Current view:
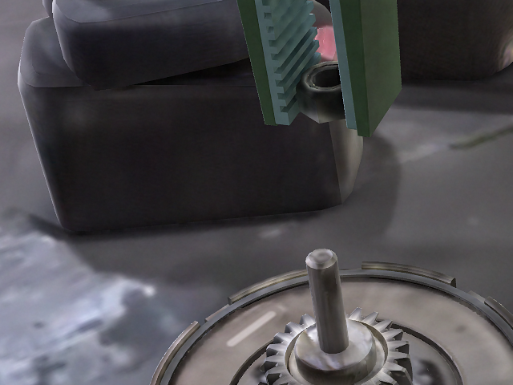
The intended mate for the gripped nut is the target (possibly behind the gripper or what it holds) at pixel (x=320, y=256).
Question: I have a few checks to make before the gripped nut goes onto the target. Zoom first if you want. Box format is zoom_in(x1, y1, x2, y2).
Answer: zoom_in(190, 20, 500, 330)
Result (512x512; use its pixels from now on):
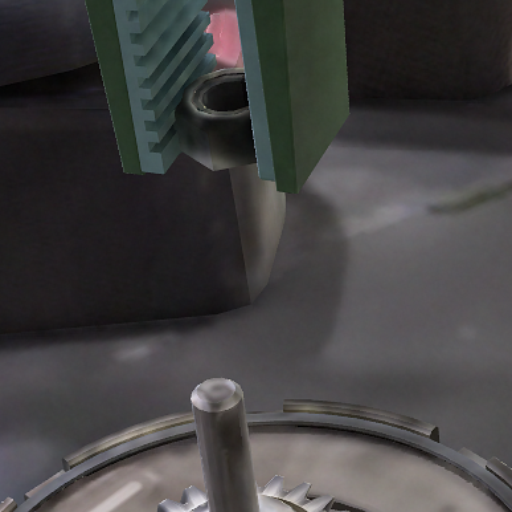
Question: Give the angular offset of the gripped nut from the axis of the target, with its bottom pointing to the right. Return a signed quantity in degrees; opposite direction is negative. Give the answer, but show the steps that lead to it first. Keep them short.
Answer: Bottom at (236, 137)
10 mm back along its center line: (228, 85)
If it were straight, that would be at (229, 85)
The difference has a component of 0.8 px to the left
At about 6.27 px/mm, that's 0.8 / 6.27 = 0.1 mm
Its top leans asin(0.1 / 10) = 1° that way, so its bottom points to the right
Answer: 1
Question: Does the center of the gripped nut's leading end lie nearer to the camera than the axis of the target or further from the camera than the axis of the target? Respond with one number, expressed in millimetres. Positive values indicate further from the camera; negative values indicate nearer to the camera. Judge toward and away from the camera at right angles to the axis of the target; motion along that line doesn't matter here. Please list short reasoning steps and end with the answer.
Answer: Bottom at (236, 137), target at (215, 390)
Gap along the axis ≈ 53.3 mm
Pushed straight on, it lands at (270, 391)
Its miss has a component of 8.6 px nearer to the camera
Scale that way ≈ 3.62 px/mm
Offset = 8.6 / 3.62 = 2.4 mm
Answer: -2.4
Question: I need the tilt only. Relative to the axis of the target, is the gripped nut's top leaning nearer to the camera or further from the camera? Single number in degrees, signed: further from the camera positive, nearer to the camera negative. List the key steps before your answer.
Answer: If it were straight, the gripped nut would be seen about 57° from end-on
It's seen about 57° from end-on
Its top leans 57 - 57 = 0°
Answer: 0
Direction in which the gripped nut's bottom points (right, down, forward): [0.15, 0.80, 0.58]
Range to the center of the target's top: 44.3 cm
